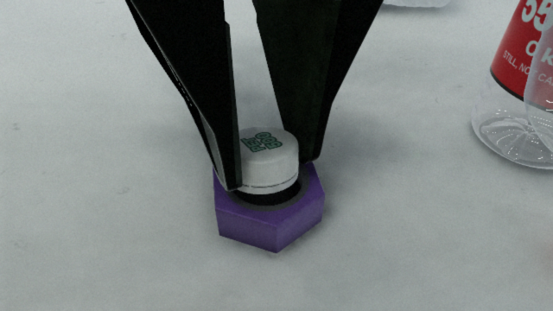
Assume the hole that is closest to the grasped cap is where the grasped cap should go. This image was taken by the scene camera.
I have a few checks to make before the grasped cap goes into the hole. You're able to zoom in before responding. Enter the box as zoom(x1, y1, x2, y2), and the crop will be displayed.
zoom(200, 90, 370, 260)
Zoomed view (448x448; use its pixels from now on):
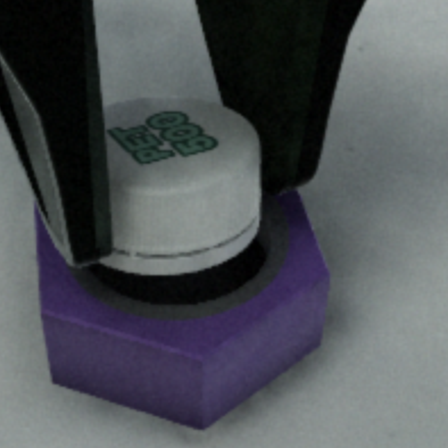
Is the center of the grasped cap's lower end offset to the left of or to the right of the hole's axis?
left
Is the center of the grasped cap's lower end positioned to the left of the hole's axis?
yes
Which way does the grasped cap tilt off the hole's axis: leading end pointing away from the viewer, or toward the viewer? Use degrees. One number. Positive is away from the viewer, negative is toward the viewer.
-10
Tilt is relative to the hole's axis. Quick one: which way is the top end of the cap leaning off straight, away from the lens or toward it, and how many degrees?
Away from the lens, 10°
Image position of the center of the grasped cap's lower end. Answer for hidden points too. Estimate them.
[164, 217]
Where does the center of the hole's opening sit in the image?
[175, 231]
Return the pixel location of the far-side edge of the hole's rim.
[173, 168]
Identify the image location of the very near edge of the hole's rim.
[177, 305]
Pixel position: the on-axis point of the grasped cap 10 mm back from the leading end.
[162, 163]
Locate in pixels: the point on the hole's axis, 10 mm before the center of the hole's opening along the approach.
[174, 185]
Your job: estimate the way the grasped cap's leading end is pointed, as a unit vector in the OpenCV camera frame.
[0.01, 0.86, 0.51]
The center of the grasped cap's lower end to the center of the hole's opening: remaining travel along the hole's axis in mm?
3.8 mm
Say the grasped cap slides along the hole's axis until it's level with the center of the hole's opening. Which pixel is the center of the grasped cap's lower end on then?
[164, 234]
